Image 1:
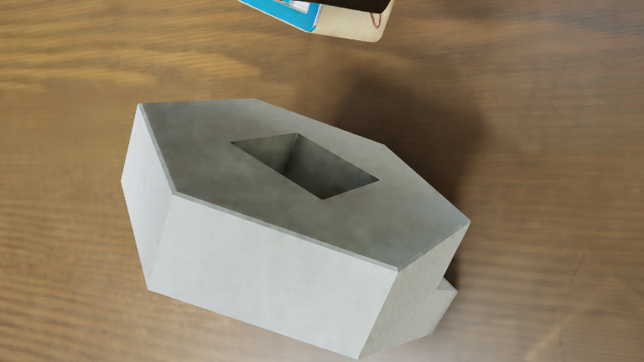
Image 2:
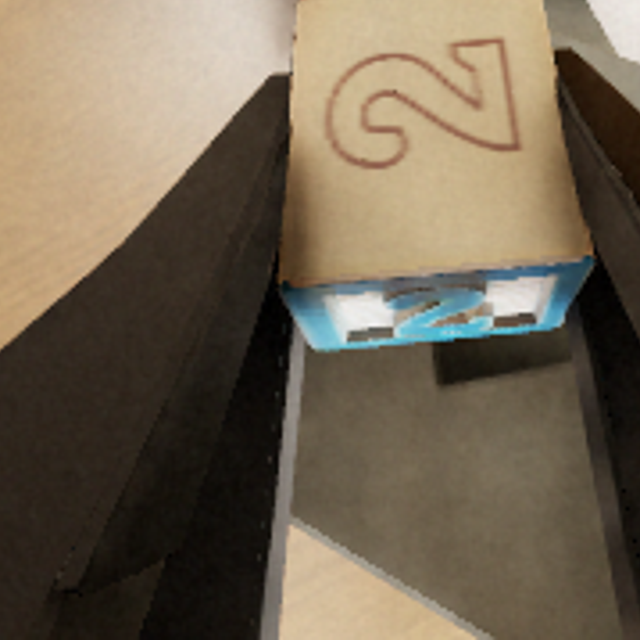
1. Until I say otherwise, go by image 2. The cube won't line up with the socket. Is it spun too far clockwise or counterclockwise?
It's spun 4° too far clockwise.
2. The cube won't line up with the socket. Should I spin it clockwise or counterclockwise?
Spin it 4° counterclockwise.
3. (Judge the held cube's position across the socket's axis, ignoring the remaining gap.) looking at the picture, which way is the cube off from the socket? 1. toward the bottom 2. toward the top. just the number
1
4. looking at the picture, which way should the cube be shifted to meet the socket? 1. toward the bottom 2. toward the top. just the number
2
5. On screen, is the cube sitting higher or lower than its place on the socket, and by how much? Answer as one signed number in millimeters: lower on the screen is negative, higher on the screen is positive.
-2.9 mm
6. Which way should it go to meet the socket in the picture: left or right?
Right
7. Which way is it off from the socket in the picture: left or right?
Left
